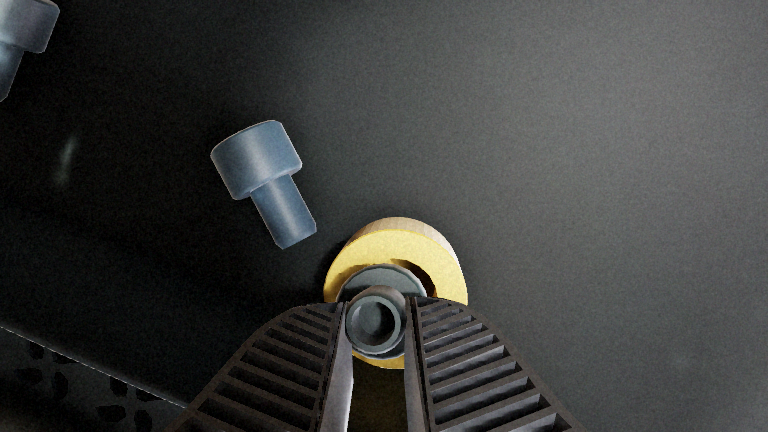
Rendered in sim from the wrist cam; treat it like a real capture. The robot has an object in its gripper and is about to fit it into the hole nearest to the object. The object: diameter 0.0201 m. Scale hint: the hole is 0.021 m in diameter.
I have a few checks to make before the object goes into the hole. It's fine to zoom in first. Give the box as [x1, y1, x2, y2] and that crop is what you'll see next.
[300, 230, 500, 430]
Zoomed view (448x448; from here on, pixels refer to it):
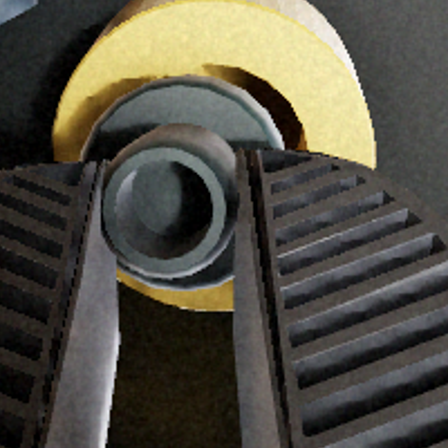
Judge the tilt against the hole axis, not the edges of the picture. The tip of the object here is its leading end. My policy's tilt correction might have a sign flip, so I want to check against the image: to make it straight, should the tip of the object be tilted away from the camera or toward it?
The tip should be tilted toward the camera.
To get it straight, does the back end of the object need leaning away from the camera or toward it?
Away from the camera
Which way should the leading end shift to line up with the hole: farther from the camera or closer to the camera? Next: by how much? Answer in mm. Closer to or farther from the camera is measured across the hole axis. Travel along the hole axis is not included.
Closer, 1 mm
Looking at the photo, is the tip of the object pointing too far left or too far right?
It's pointing too far right.
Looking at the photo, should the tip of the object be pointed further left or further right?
It should be pointed further left.
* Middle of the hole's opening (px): x=211, y=158
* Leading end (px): x=191, y=169
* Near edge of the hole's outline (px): x=228, y=64
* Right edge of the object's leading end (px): x=286, y=188
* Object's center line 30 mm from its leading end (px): x=165, y=207
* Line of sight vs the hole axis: 16.9°
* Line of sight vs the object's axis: 7.2°
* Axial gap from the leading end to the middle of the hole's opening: 4 mm
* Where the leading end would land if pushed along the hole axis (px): x=193, y=160
